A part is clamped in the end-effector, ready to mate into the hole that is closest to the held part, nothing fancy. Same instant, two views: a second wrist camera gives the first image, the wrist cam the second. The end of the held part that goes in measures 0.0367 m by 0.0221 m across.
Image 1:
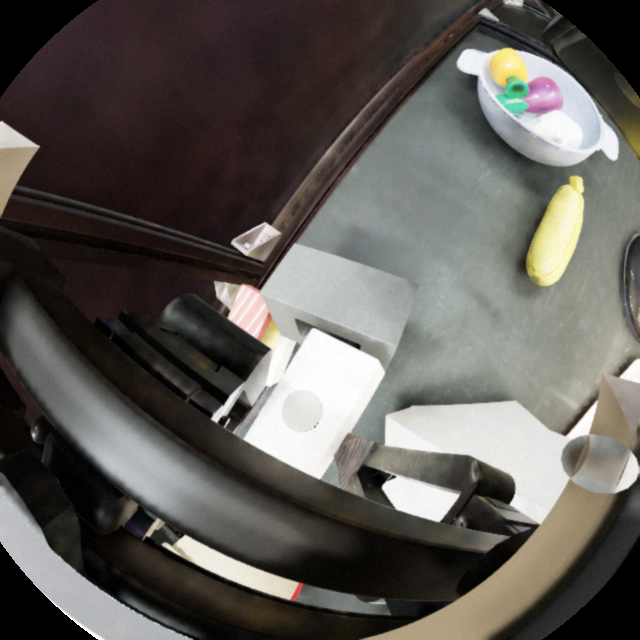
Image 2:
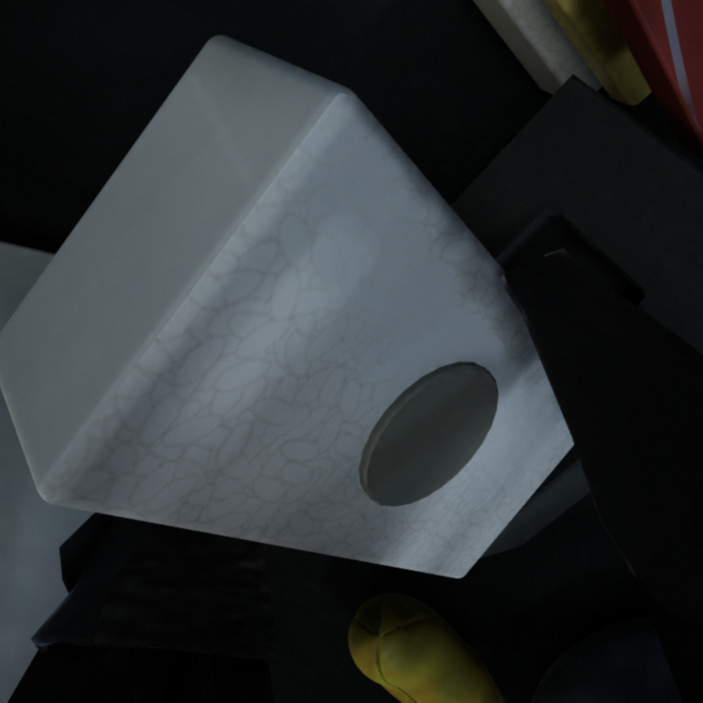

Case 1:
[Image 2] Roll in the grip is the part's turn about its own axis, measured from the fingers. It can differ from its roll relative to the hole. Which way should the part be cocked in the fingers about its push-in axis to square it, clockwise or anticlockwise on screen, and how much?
clockwise, 33.9°

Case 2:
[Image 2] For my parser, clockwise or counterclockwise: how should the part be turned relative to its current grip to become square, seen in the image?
clockwise

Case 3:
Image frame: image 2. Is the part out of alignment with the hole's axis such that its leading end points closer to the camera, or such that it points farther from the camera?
Closer

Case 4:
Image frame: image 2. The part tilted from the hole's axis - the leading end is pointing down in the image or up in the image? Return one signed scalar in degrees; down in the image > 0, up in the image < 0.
10.9

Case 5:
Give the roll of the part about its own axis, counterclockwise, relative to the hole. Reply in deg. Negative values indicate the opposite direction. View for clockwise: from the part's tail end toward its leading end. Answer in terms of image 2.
12.6

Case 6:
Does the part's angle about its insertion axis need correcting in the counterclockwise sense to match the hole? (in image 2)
No.

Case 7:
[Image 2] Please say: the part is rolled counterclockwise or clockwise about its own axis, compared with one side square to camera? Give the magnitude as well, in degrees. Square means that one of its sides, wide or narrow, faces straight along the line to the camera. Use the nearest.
Clockwise, 9.9°
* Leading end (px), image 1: x=350, y=349
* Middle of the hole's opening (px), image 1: x=327, y=340
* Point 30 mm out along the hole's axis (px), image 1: x=302, y=388
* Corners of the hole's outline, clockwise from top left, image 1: x=293, y=317, x=360, y=344, x=358, y=360, x=300, y=336
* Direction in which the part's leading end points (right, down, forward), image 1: [0.52, -0.83, 0.20]
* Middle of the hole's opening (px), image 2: x=512, y=326
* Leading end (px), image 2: x=487, y=448
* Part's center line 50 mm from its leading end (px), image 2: x=296, y=336
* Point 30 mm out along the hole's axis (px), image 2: x=436, y=286
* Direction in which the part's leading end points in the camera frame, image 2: [0.56, 0.35, 0.75]
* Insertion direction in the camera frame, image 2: [0.55, 0.15, 0.82]
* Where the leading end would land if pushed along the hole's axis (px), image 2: x=499, y=449
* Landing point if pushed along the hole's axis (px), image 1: x=354, y=339
